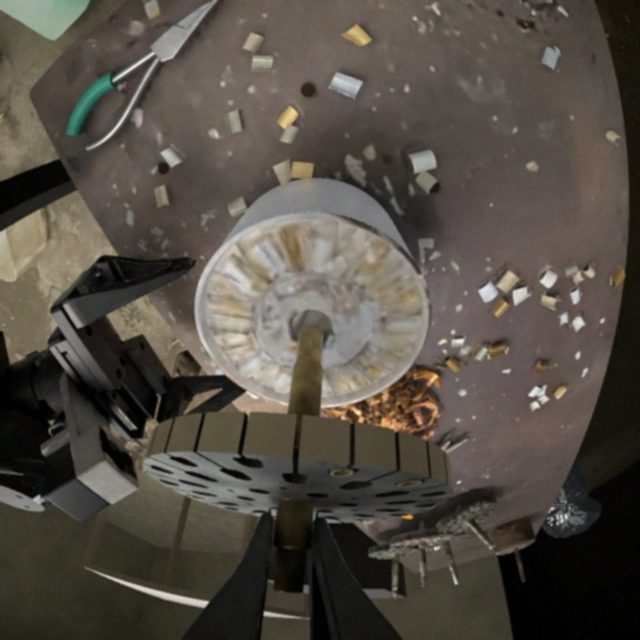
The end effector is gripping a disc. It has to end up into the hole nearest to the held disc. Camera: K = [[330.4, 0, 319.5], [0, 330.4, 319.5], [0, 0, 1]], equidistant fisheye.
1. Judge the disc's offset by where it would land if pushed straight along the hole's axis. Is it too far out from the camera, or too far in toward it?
Too far out from the camera, 2.6 mm.
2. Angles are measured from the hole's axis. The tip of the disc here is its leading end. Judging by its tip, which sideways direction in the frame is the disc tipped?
Right
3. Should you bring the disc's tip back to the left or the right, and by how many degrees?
The left, 2°
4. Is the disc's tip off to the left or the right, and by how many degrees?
The right, 2°
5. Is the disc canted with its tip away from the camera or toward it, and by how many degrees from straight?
Tip toward the camera, 13°
